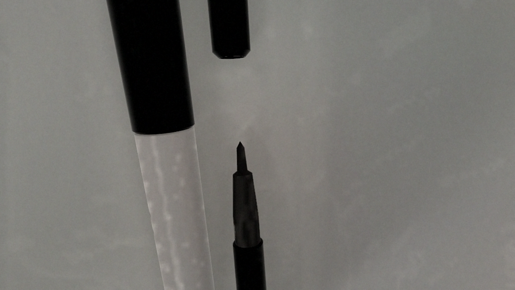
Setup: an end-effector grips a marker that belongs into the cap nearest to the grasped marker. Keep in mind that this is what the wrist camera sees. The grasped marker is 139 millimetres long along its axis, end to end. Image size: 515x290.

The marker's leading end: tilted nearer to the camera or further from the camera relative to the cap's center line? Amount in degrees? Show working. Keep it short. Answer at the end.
If it were straight, the marker would be seen about 104° from end-on
It's seen about 94° from end-on
Its back end leans 104 - 94 = 10° nearer to the camera, so its leading end points further from the camera
Answer: 10° further
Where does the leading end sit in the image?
(240, 141)
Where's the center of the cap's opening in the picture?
(231, 57)
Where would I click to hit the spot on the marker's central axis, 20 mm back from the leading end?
(245, 205)
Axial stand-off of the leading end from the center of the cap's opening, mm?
23.5 mm
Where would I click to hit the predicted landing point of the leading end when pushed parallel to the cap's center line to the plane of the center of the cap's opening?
(234, 58)
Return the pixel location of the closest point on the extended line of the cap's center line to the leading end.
(238, 142)
